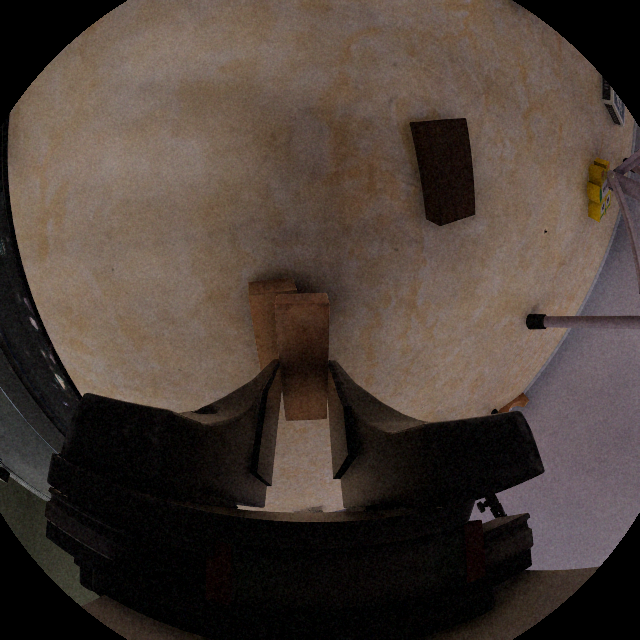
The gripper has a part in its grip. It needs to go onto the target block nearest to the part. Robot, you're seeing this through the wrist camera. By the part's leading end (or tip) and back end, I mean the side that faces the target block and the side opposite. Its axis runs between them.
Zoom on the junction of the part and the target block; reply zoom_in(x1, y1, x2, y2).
zoom_in(220, 240, 400, 420)
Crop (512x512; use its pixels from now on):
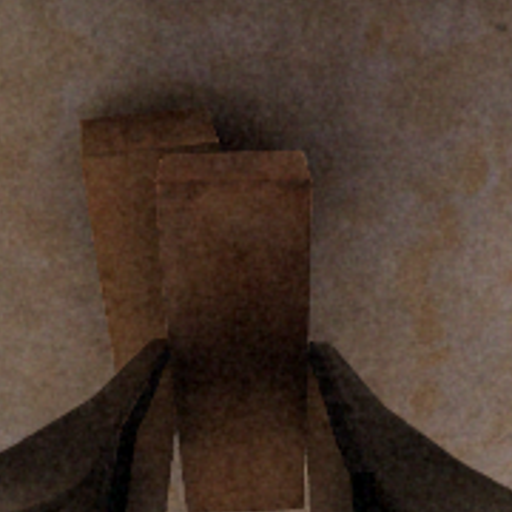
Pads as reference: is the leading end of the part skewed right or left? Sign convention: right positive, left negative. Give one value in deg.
-3
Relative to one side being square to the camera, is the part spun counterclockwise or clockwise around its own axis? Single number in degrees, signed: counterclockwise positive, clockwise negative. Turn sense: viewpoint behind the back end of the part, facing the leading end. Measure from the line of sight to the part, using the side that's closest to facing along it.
-1
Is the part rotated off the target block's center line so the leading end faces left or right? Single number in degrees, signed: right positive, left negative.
+8
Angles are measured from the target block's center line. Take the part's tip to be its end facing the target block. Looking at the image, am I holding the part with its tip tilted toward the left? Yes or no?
No
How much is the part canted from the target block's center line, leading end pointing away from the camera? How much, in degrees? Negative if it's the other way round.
+13
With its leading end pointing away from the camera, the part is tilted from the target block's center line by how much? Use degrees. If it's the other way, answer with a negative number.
+13
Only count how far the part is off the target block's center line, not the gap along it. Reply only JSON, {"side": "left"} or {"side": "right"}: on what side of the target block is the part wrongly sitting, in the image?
{"side": "right"}
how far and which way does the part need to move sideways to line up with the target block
13 mm left
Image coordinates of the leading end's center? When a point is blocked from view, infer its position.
[237, 330]
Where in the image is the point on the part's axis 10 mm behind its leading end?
[238, 359]
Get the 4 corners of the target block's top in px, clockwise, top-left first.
[77, 155], [221, 139], [229, 413], [125, 428]
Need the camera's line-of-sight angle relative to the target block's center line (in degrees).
42 degrees
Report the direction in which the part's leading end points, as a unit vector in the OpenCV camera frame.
[-0.08, -0.42, 0.90]
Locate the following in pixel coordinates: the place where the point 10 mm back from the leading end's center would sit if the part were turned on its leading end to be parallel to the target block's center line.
[247, 366]
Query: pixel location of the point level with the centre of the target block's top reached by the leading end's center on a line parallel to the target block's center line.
[227, 297]
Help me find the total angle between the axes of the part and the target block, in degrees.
15 degrees
